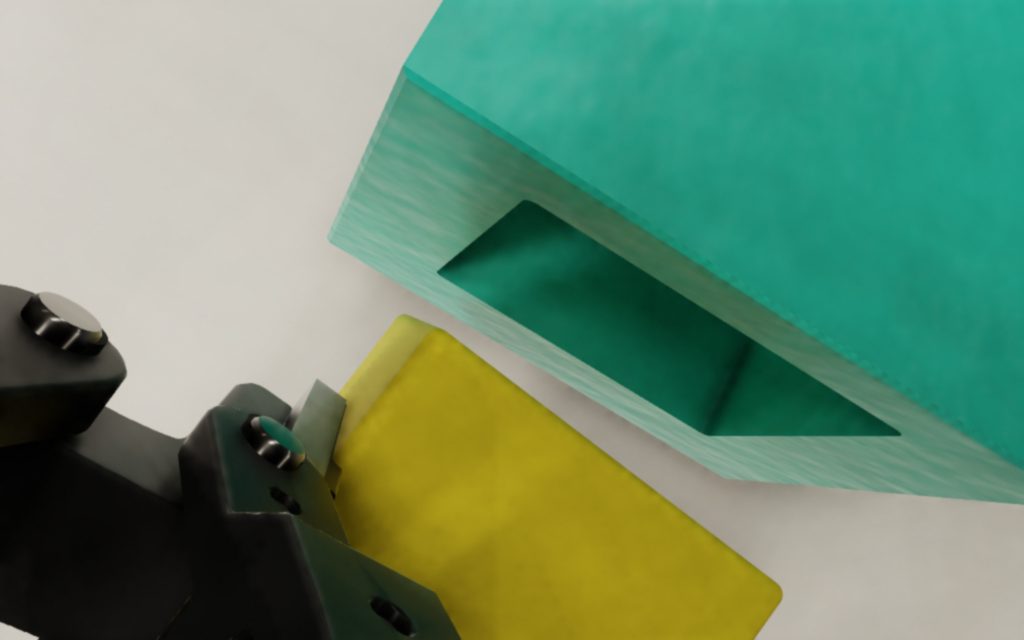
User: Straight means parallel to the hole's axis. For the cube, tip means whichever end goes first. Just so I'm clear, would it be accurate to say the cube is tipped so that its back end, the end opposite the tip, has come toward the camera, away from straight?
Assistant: No
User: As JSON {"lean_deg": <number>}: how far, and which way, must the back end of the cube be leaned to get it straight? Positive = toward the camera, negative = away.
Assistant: {"lean_deg": 7}
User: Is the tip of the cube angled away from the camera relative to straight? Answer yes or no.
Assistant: no
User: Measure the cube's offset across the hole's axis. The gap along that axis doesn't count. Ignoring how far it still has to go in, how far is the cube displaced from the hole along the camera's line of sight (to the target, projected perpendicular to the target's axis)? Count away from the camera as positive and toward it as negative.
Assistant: +2 mm
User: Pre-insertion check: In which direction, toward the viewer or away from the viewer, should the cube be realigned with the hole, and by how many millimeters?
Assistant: Toward the viewer, 2 mm
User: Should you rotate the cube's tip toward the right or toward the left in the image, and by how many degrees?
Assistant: Toward the left, 9°
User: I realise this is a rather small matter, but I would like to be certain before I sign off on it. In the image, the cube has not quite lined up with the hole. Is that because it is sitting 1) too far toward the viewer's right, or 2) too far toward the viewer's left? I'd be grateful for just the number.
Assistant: 2
